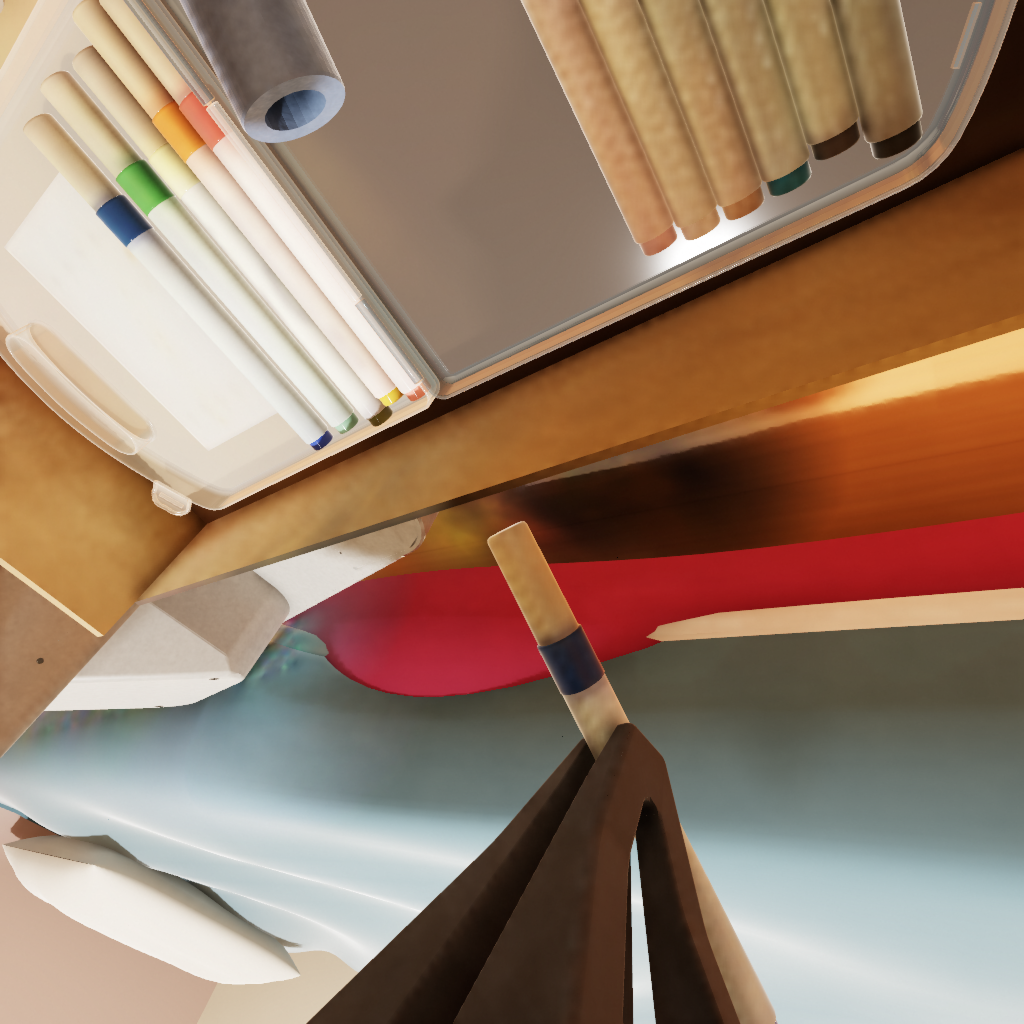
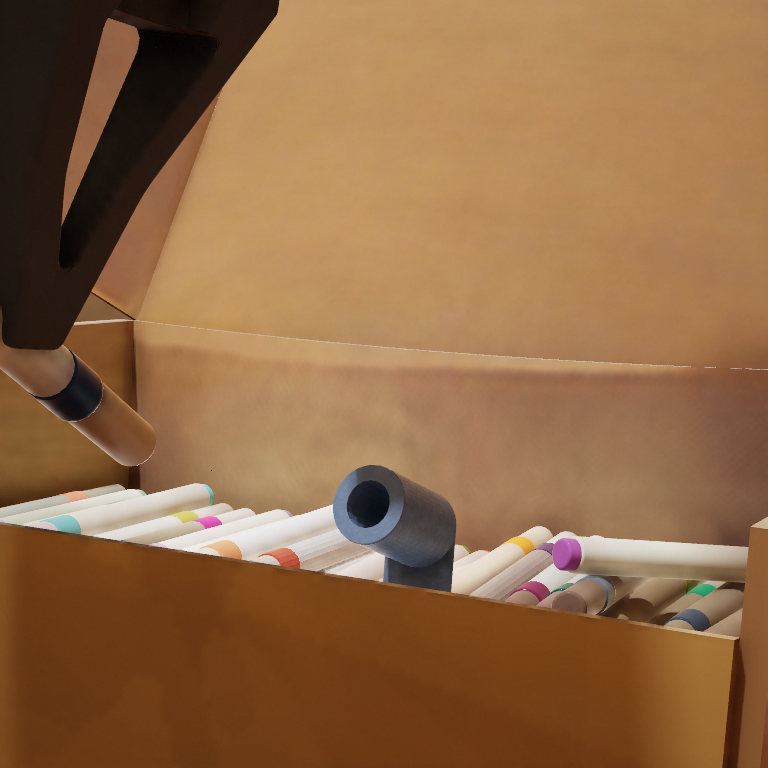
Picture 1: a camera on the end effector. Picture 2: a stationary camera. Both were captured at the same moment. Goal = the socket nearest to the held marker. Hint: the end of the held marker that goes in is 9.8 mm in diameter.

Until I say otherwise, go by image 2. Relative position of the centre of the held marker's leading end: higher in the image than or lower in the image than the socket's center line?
Lower
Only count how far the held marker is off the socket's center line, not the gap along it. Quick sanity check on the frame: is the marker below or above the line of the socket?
Below
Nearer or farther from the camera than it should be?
farther
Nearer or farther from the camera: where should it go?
nearer
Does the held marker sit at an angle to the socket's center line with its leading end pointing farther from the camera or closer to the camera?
Farther
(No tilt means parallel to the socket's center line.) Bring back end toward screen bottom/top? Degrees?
Toward screen bottom, 9.4°
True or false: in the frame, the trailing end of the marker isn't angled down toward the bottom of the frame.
True
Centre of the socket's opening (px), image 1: (295, 111)
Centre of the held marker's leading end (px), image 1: (505, 529)
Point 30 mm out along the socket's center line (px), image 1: (373, 274)
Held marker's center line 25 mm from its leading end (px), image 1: (556, 630)
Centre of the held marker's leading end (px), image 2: (135, 445)
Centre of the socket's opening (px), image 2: (368, 504)
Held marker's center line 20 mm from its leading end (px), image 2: (92, 407)
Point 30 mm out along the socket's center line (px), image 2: (304, 474)
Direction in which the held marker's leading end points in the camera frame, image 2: [0.31, 0.38, 0.87]
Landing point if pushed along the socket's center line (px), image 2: (345, 535)
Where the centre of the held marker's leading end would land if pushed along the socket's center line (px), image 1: (315, 129)
